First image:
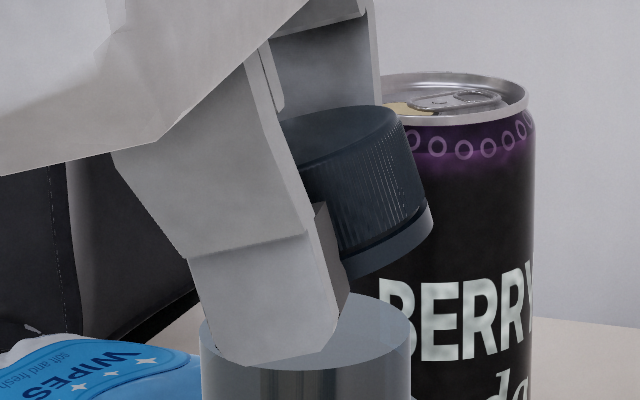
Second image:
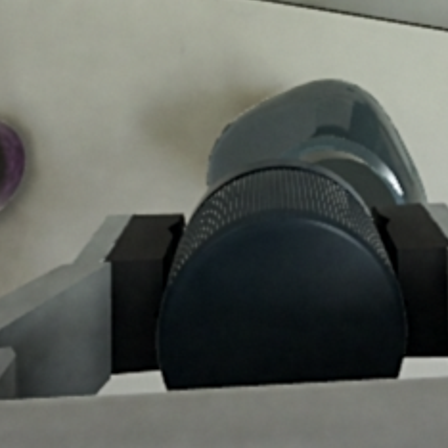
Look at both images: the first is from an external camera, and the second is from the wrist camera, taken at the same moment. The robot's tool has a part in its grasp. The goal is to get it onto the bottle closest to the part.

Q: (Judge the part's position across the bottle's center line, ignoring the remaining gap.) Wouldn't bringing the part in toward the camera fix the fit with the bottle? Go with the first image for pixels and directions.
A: Yes
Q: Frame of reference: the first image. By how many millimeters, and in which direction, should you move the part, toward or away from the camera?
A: 13 mm toward the camera
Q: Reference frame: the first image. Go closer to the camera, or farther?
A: Closer.
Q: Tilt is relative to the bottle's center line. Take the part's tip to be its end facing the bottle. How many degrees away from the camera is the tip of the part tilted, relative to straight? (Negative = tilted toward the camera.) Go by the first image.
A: -3°
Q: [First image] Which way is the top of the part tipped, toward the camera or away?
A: away
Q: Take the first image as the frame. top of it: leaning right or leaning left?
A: left
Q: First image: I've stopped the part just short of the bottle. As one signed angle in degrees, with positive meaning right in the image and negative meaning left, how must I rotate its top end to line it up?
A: 15°
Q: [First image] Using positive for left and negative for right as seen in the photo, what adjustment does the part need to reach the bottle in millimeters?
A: +2 mm
